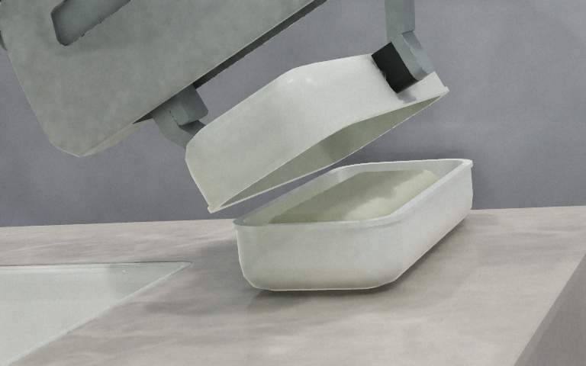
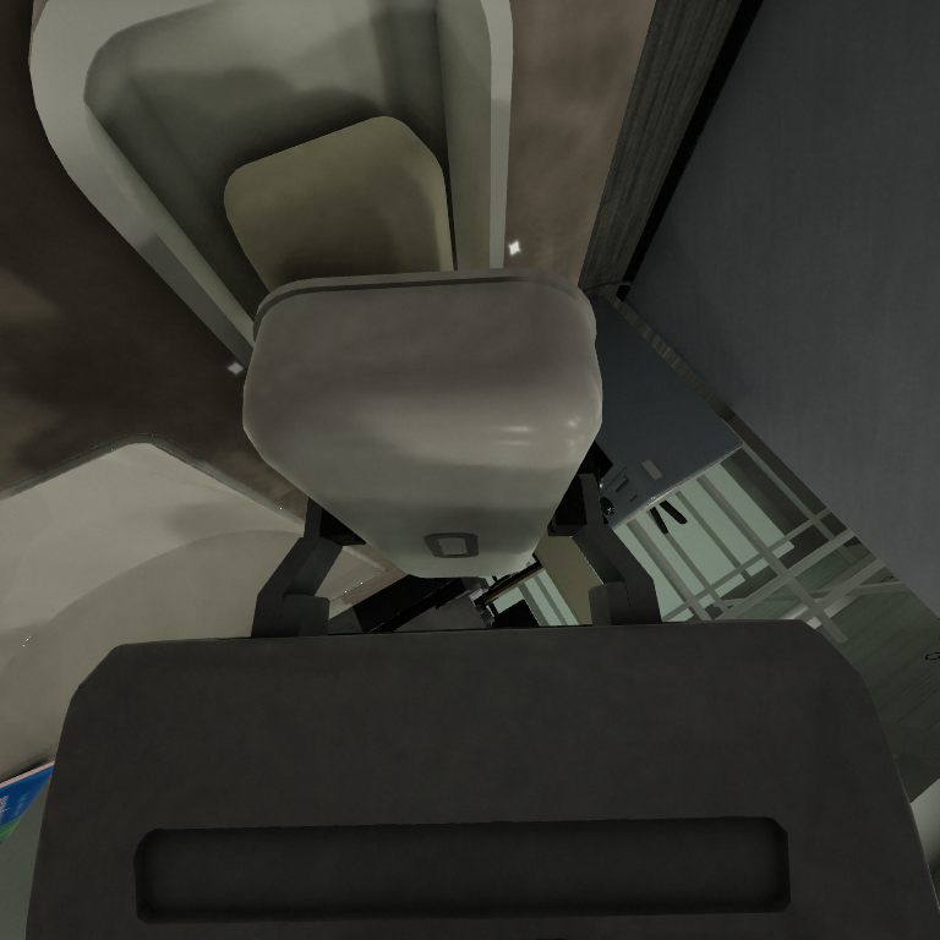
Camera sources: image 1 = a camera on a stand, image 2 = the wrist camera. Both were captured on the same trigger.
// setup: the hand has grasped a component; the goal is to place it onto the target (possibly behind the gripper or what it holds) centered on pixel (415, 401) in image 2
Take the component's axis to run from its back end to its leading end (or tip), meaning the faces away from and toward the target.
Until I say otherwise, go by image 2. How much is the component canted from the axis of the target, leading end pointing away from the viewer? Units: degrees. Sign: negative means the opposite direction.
6
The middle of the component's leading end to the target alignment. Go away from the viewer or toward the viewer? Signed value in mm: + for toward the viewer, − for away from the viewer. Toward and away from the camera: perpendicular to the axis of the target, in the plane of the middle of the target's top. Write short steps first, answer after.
Image 2: leading end at (452, 469), target at (415, 401)
Image 1: leading end at (341, 146), target at (355, 189)
Let g be the gap along the axis, d the offset away from image 2's camera, and s the offset to the right in image 2
s ≈ -0.8 mm
In image 2 it looks 26.5 mm out along the axis: 0.84 g + 0.55 d = 26.5
In image 1 it looks 17.5 mm out along the axis: 0.99 g - 0.15 d - 0.03 s = 17.5
Solving: g = 20.3 mm, d = 17.2 mm
Answer: 17.2
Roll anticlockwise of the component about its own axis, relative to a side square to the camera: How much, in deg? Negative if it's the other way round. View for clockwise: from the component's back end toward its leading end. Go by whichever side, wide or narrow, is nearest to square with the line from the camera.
5
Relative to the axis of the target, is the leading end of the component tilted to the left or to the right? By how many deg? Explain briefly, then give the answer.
Leading end at (452, 469)
20 mm back along its center line: (453, 525)
If it were straight, that would be at (481, 517)
The difference has a component of 27.7 px to the left
At about 3.03 px/mm, that's 27.7 / 3.03 = 9.1 mm
Its back end leans asin(9.1 / 20) = 27° that way, so its leading end points to the right
Answer: Right, 27°
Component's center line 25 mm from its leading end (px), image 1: (308, 91)
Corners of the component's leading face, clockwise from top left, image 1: (195, 219), (347, 122), (457, 87), (336, 163)
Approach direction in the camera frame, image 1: [0.10, 0.99, 0.14]
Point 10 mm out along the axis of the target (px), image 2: (429, 425)
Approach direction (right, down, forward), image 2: [-0.49, -0.80, 0.35]
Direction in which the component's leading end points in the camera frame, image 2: [-0.03, -0.91, 0.40]
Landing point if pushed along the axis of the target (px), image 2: (426, 425)
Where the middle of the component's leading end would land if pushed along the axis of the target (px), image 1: (346, 197)
